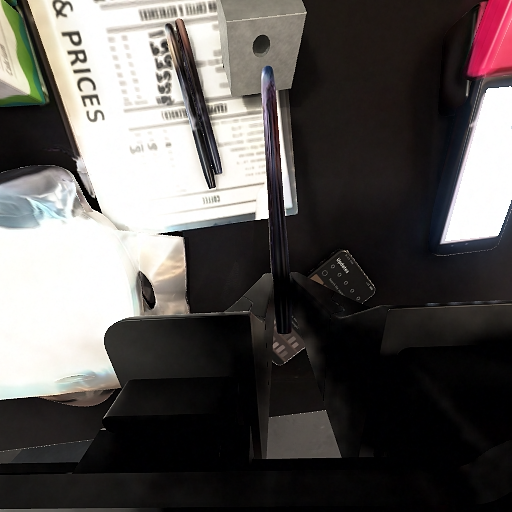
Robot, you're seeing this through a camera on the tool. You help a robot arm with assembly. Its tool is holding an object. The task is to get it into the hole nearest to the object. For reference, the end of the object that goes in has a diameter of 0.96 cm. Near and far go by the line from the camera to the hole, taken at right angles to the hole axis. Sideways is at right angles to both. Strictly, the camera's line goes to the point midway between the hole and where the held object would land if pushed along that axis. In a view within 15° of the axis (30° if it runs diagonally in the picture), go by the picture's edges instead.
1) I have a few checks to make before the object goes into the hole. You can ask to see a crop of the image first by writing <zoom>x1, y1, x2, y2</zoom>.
<zoom>210, 0, 340, 130</zoom>
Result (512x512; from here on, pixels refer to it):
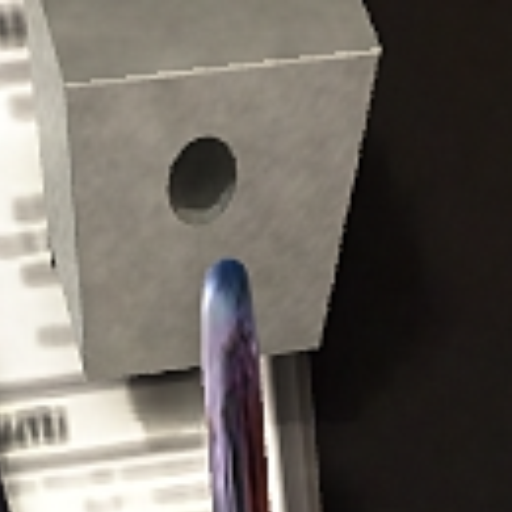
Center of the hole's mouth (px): [202, 183]
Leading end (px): [226, 281]
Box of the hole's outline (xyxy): [166, 136, 237, 226]
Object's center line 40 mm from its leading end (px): [239, 488]
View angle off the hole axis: 34.5 degrees
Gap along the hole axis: 25.2 mm
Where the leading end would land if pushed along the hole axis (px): [191, 171]
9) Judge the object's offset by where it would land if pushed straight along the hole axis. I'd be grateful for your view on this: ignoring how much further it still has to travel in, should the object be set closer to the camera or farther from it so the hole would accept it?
farther
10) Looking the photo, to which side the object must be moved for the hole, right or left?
Right
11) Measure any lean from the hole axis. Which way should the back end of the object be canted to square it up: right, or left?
It should be canted right.
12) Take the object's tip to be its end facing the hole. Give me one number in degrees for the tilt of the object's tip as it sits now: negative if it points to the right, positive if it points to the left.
-10.9°
